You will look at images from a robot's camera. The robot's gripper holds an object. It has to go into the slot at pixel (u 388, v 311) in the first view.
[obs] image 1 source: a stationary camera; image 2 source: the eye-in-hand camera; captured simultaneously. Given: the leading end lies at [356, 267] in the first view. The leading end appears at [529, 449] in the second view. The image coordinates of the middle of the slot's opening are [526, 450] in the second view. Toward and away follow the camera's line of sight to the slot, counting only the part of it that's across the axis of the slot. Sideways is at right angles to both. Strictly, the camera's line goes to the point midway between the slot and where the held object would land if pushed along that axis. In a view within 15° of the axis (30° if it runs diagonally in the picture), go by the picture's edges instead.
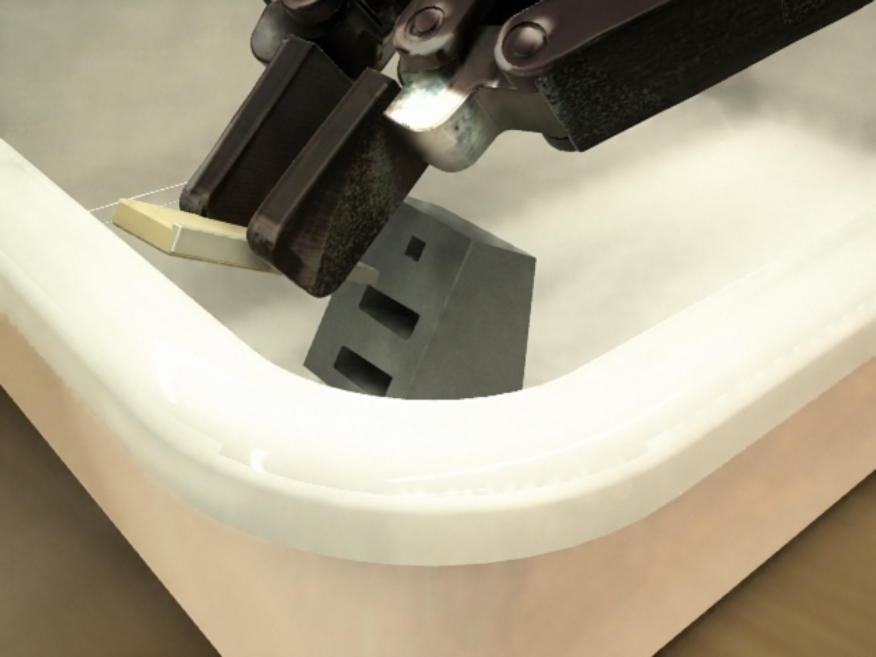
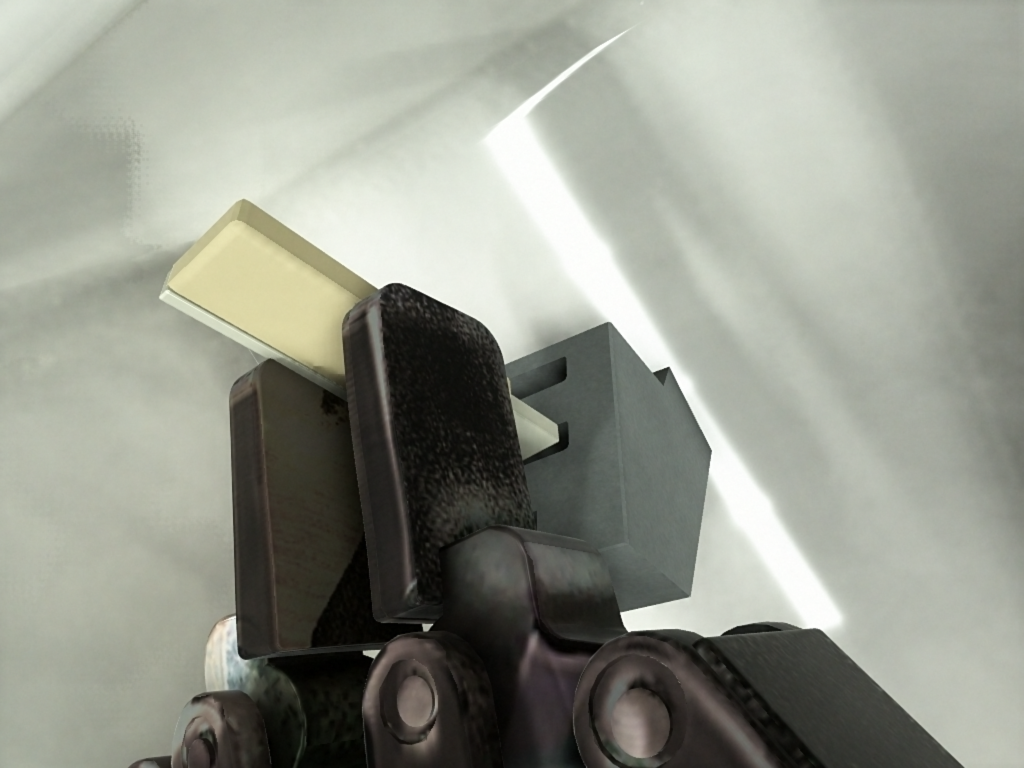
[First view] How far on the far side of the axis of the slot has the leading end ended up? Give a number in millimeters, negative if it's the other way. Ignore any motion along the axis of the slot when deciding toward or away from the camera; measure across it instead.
4
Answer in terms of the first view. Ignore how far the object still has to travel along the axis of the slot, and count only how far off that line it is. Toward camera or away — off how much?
4 mm away from the camera.
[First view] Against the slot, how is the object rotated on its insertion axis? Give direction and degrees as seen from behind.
Anticlockwise 3°
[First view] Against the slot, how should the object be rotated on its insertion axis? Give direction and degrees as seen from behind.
Clockwise 3°
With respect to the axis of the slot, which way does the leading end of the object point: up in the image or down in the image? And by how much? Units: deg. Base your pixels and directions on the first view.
up, 1°
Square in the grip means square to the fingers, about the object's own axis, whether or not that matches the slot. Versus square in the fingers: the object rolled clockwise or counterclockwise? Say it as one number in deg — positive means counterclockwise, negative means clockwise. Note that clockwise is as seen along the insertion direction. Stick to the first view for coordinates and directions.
3
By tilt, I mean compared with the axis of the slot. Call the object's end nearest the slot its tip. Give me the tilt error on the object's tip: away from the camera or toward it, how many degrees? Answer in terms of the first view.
Away from the camera, 8°
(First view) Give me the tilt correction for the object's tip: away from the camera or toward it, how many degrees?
Toward the camera, 8°
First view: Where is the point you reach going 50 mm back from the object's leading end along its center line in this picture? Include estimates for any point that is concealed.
[171, 230]
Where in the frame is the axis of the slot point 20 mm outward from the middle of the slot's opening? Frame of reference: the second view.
[454, 388]
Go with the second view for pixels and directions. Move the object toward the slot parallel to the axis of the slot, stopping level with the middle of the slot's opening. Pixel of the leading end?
[555, 472]
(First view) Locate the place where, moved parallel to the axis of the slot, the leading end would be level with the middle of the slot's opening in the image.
[382, 273]
